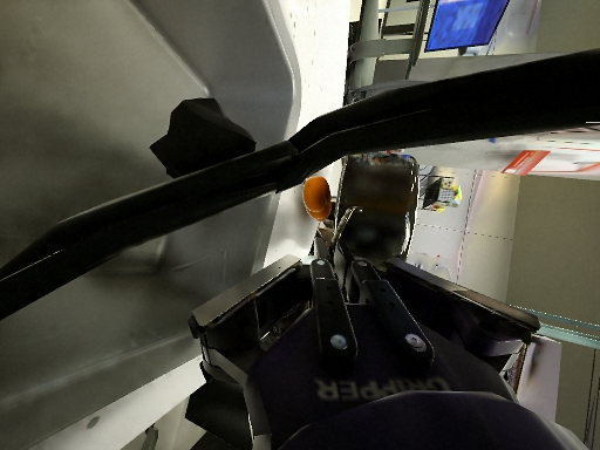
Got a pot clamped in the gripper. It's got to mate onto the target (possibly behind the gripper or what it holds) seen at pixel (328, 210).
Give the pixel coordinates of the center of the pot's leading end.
[345, 210]
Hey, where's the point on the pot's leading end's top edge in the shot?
[353, 149]
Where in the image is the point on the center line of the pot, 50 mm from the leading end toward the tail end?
[395, 216]
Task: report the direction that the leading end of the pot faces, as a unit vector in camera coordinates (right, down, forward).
[-0.94, -0.13, 0.32]
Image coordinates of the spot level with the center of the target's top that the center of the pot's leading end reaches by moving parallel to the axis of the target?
[329, 208]
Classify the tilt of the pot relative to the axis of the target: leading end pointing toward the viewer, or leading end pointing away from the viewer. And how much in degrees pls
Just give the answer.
away, 0.7°
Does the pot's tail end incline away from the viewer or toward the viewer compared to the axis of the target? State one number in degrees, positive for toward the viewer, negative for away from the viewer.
0.7
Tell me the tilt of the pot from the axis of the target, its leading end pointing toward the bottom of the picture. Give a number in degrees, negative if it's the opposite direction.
2.9
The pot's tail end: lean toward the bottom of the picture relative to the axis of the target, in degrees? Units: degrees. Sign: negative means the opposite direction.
-2.9
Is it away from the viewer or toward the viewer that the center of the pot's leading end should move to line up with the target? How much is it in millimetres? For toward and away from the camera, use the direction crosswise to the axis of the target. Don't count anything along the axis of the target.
Unclear from this view: somewhere between 17 mm toward and 10 mm away. A closer look or another angle would help.
